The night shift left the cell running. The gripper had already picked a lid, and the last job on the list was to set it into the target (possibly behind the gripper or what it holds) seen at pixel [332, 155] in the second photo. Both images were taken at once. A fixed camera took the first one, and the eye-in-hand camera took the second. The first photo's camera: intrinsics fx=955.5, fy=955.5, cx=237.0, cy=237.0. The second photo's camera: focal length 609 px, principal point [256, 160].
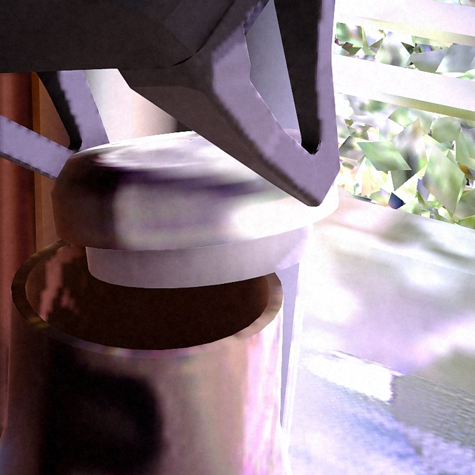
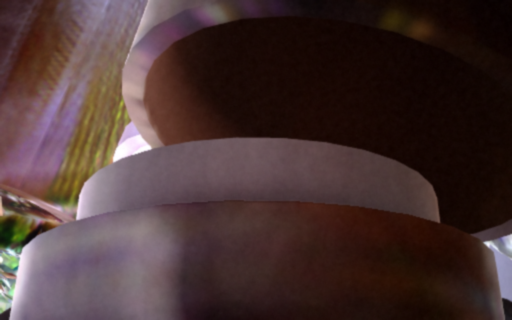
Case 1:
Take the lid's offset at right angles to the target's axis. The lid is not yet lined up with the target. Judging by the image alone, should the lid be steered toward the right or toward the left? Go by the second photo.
Toward the right
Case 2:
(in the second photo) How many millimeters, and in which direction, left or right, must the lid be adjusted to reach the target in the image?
10.5 mm, right
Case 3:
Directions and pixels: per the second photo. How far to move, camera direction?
10.8 mm toward the camera.
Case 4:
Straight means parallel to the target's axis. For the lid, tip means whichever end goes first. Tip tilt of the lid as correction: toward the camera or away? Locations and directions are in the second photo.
As correction, the tip should be tilted 2.7° away from the camera.
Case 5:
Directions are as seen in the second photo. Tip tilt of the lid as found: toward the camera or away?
As found, the tip is tilted 2.7° toward the camera.
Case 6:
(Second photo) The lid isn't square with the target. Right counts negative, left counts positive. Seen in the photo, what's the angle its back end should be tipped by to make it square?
14.9°
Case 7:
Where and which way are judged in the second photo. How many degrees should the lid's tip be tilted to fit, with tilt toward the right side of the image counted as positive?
14.9°
